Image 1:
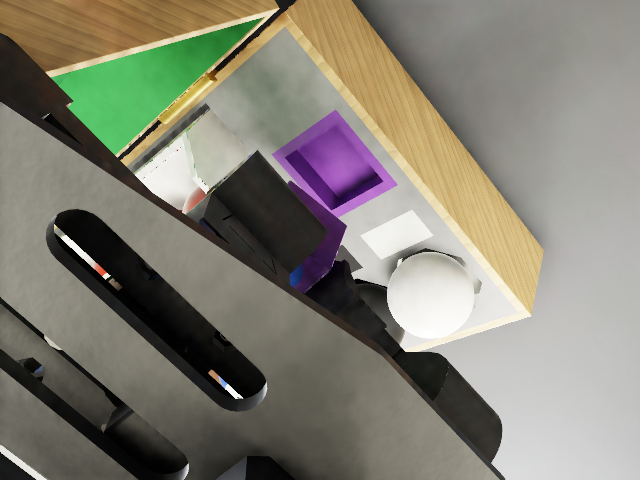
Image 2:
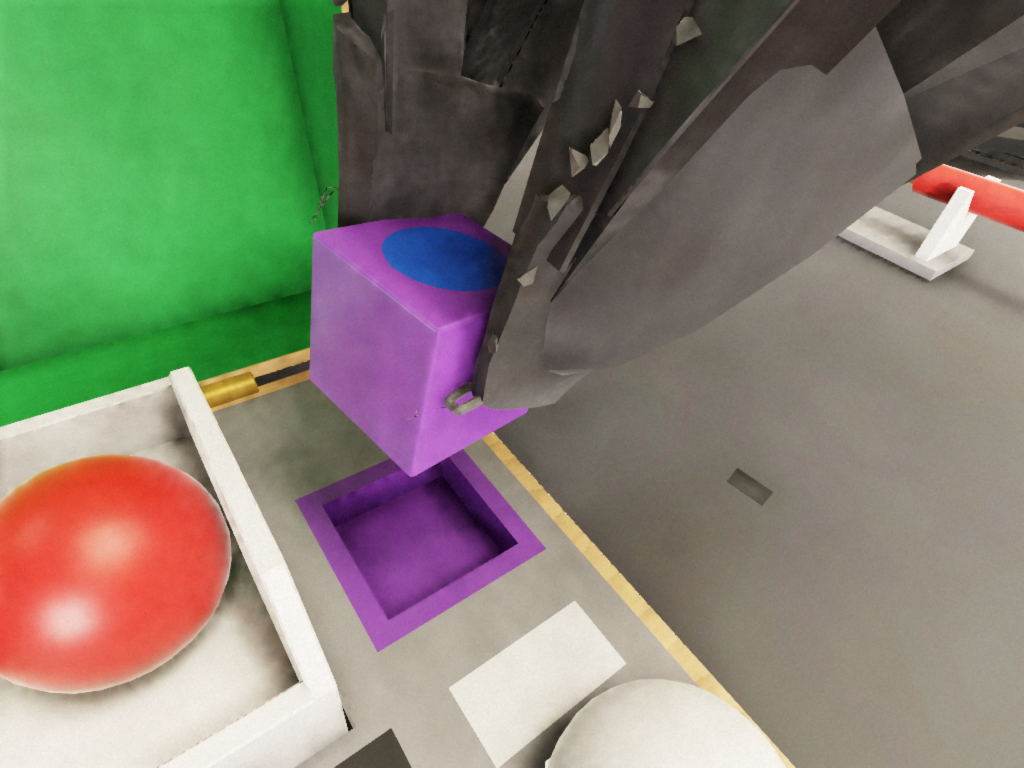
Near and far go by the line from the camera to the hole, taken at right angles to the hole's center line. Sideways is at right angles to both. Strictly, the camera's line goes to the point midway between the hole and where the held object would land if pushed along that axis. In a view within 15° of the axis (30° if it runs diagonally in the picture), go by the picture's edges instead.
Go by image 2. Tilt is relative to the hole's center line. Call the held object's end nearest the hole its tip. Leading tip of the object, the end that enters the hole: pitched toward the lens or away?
Toward the lens
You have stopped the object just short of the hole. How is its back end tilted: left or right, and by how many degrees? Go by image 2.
Right, 7.8°
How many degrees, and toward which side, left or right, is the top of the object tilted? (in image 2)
7.8 degrees, right
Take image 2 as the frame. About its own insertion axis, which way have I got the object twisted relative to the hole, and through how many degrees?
Counterclockwise, through 11.4 degrees.
